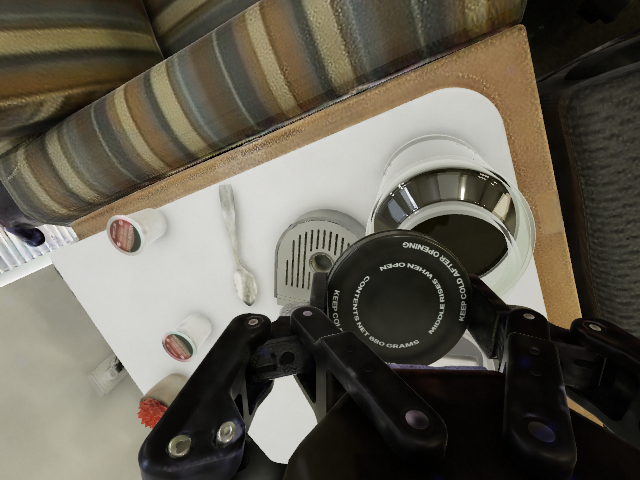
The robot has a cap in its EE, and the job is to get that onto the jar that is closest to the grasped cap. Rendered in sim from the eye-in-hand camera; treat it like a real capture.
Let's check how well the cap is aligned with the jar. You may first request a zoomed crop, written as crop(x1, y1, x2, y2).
crop(180, 120, 540, 480)
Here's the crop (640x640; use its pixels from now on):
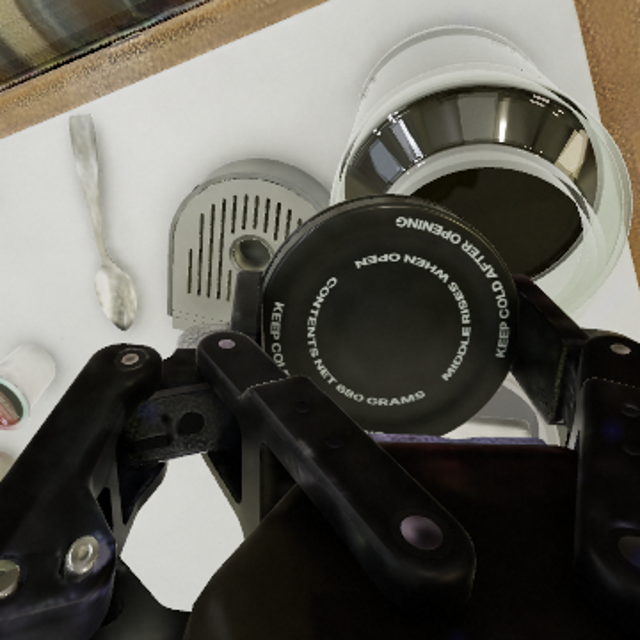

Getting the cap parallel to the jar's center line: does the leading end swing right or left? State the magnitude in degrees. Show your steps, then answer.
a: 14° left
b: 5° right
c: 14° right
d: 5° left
Leading end at (381, 317)
10 mm back along its center line: (389, 332)
If it were straight, that would be at (379, 339)
The difference has a component of 10.0 px right
At about 4.07 px/mm, that's 10.0 / 4.07 = 2.5 mm
Its rear end leans asin(2.5 / 10) = 14° that way, so its leading end points left
Final answer: c

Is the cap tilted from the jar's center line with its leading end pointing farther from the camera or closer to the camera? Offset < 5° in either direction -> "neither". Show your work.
Leading end at (381, 317)
10 mm back along its center line: (389, 332)
If it were straight, that would be at (379, 339)
The difference has a component of 5.3 px closer to the camera
At about 3.4 px/mm, that's 5.3 / 3.4 = 1.6 mm
Its rear end leans asin(1.6 / 10) = 9° that way, so its leading end points farther from the camera
Final answer: farther

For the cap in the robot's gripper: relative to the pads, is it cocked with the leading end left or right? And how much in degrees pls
0°

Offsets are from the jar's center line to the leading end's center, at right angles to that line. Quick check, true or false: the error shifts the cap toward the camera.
False

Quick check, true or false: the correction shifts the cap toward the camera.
True

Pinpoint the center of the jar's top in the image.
(482, 265)

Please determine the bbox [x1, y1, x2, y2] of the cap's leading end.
[255, 193, 509, 431]

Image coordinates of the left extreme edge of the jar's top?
(369, 269)

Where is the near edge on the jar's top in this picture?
(478, 158)

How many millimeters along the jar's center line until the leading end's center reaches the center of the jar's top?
15.1 mm

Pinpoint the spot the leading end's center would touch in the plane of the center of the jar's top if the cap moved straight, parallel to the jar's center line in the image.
(383, 289)

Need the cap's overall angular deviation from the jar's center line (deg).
17
